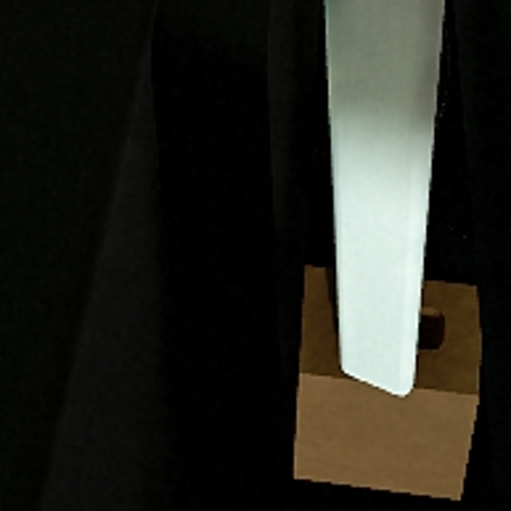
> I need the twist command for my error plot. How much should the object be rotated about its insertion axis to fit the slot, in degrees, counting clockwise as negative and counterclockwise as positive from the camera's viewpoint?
15°

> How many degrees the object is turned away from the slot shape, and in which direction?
15° clockwise

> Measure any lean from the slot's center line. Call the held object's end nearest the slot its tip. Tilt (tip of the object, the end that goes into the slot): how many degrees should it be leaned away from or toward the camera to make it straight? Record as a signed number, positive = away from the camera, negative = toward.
-5°

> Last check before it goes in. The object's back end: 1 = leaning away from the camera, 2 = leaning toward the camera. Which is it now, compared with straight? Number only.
2

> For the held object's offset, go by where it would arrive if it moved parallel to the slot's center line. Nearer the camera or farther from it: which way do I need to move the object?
Farther from it.

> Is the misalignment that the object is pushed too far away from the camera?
No

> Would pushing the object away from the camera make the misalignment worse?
No

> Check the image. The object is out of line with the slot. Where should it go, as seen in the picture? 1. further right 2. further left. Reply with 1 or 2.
1

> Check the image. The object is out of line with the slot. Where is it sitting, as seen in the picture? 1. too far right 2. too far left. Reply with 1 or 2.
2
